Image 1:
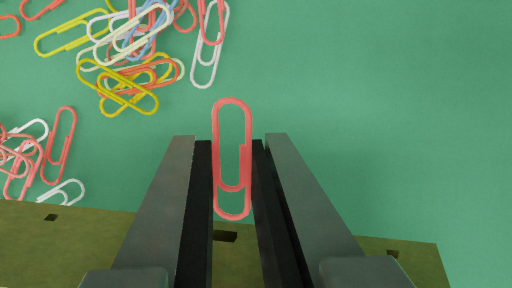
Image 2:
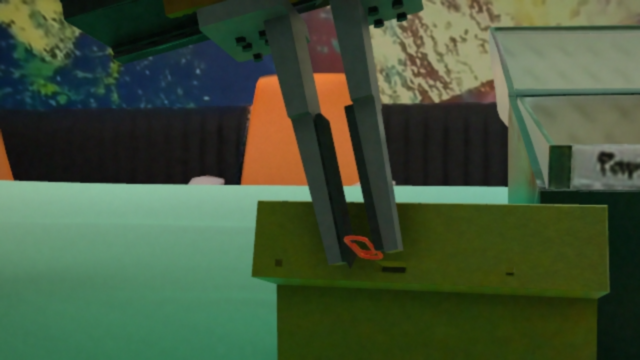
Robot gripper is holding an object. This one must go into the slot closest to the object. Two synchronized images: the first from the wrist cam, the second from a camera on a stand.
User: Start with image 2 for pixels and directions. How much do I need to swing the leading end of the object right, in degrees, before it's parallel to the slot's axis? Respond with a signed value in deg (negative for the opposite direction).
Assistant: -1
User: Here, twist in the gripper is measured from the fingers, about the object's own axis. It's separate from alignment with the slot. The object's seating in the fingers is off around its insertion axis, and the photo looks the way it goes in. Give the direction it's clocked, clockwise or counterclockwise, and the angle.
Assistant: clockwise, 15°
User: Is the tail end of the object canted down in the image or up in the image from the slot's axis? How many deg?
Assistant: 5 deg up
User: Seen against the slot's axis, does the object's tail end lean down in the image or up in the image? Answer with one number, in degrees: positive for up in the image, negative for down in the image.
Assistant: +5
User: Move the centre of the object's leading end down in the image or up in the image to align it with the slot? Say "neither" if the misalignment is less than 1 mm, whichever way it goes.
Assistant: Down
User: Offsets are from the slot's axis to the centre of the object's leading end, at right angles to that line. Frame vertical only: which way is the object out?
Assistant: Toward the top
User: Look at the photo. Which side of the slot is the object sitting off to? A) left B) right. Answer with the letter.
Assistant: A
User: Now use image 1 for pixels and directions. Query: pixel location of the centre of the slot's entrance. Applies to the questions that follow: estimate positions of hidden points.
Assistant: (212, 234)
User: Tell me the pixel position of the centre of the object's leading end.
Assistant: (231, 219)
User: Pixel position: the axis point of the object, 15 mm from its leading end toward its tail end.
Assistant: (230, 158)
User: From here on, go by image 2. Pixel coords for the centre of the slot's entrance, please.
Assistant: (389, 266)
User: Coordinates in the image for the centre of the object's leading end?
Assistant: (373, 258)
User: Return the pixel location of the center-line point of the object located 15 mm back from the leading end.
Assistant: (363, 247)
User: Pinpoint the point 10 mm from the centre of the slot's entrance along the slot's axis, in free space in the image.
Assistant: (385, 263)
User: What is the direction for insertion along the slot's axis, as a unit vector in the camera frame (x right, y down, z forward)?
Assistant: [0.24, 0.22, 0.95]
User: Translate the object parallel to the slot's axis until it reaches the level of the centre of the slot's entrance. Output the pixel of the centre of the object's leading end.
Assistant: (376, 260)
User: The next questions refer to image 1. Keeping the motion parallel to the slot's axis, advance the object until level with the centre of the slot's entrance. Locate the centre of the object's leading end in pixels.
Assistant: (231, 242)
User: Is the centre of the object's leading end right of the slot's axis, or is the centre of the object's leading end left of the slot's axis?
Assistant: Right
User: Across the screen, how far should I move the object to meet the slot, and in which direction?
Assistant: 4.0 mm to the left
